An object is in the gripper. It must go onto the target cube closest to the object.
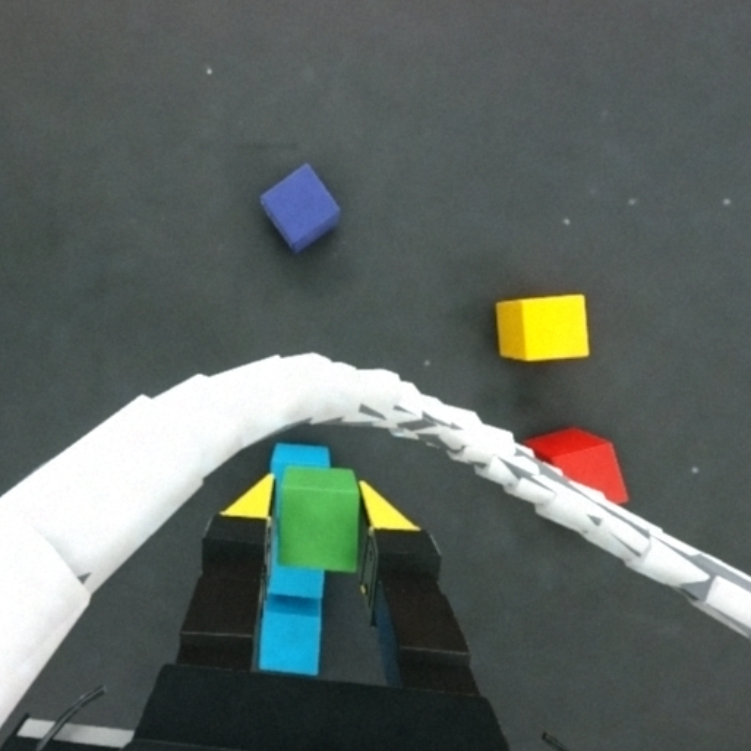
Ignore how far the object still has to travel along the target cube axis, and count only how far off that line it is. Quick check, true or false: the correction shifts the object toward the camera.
False

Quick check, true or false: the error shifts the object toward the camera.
True

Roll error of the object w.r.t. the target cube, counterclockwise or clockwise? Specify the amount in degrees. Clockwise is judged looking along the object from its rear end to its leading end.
Counterclockwise, 1°

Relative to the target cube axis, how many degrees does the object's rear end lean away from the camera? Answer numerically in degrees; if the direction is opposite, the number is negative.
-4
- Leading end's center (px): x=317, y=501
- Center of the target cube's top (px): x=298, y=491
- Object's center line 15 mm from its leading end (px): x=317, y=514
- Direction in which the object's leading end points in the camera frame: [0.06, 0.06, 1.00]
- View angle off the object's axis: 19°
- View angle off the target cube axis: 22°
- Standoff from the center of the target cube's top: 26.8 mm
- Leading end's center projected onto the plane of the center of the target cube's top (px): x=317, y=479
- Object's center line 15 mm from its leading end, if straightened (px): x=317, y=516
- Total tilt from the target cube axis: 4°
